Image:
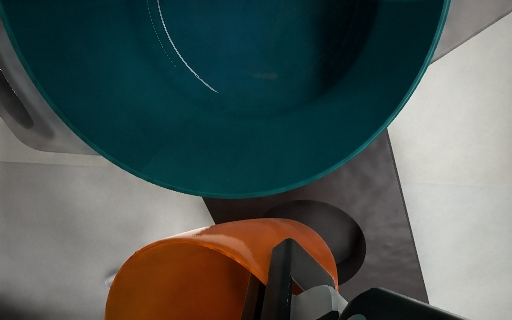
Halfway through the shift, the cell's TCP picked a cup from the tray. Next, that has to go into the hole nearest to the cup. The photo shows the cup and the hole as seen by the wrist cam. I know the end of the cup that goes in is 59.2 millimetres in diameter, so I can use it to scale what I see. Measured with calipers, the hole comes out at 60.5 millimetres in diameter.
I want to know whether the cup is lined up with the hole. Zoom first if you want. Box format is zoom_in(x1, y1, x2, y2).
zoom_in(130, 80, 370, 320)
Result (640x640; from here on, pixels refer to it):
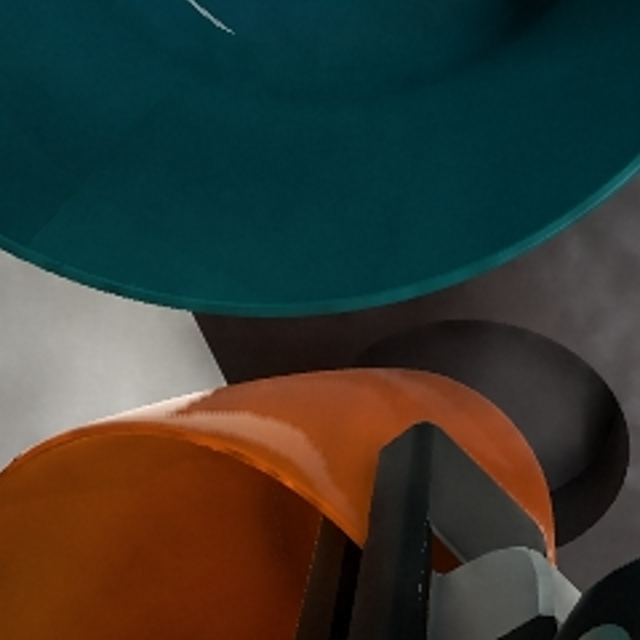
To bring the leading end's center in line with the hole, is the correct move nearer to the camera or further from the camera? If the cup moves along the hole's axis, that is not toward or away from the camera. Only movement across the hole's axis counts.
nearer
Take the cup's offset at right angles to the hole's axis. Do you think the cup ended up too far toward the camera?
No
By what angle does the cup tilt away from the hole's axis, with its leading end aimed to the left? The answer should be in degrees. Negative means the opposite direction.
-18
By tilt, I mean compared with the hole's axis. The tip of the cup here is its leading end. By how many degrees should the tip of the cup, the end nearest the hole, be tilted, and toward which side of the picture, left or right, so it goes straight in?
18° to the left
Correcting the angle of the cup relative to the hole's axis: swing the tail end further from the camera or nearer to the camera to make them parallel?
further
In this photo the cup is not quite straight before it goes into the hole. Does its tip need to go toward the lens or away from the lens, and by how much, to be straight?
Toward the lens, 19°
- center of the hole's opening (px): (469, 450)
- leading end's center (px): (418, 501)
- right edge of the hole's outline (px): (628, 464)
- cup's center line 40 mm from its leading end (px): (323, 599)
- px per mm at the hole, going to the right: 5.2
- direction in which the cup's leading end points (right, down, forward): [0.44, -0.09, 0.89]
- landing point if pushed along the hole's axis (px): (422, 462)
